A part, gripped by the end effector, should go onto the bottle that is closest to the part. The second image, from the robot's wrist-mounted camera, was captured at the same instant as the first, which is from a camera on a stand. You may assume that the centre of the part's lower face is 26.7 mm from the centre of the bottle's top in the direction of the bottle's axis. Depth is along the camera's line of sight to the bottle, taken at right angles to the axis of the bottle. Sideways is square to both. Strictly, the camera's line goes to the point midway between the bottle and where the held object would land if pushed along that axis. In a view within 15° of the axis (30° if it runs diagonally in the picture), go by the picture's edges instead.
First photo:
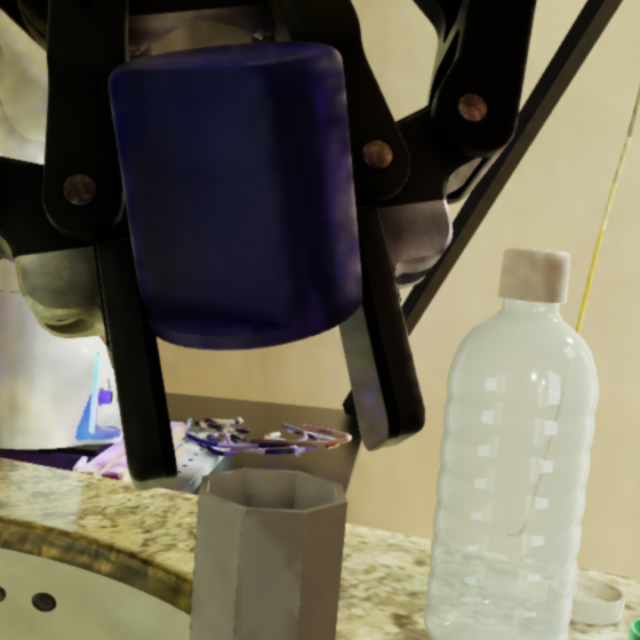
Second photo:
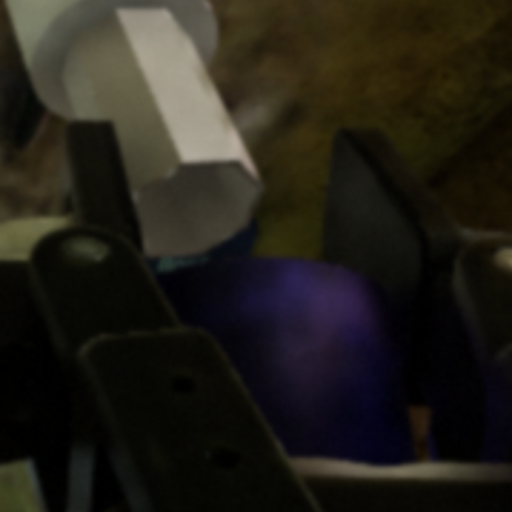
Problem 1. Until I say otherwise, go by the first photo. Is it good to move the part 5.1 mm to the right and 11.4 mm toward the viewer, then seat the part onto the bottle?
Not yet. Swing the part's tail end 10° to the right and 17° away from the viewer, pivoting on its leading end. Then make that move, and guide it straight on.
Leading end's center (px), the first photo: [254, 306]
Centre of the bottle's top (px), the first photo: [273, 488]
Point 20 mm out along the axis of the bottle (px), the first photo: [283, 359]
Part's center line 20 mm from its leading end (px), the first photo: [239, 183]
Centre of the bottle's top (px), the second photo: [192, 210]
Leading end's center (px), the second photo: [248, 310]
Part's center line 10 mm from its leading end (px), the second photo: [256, 388]
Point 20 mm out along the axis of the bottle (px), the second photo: [238, 318]
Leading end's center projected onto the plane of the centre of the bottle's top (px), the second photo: [182, 160]
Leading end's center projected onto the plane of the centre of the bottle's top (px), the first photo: [242, 466]
